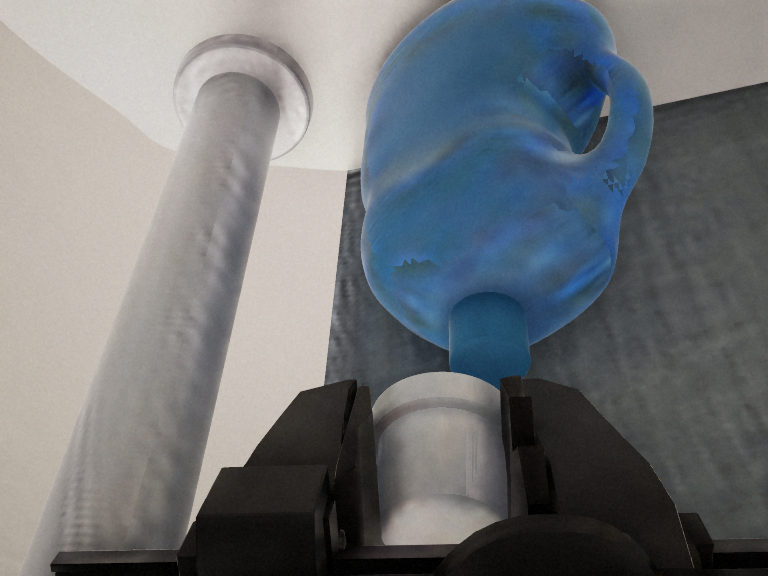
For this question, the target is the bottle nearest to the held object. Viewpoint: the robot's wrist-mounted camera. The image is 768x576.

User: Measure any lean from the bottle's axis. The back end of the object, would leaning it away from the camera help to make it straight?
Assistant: Yes
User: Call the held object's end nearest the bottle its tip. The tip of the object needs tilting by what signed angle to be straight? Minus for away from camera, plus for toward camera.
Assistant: +4°
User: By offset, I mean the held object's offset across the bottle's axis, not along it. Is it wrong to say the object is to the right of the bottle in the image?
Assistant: Yes
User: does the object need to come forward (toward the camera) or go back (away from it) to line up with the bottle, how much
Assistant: back, 3.0 mm
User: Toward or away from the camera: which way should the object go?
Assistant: Away from the camera
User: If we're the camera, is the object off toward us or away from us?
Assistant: toward us
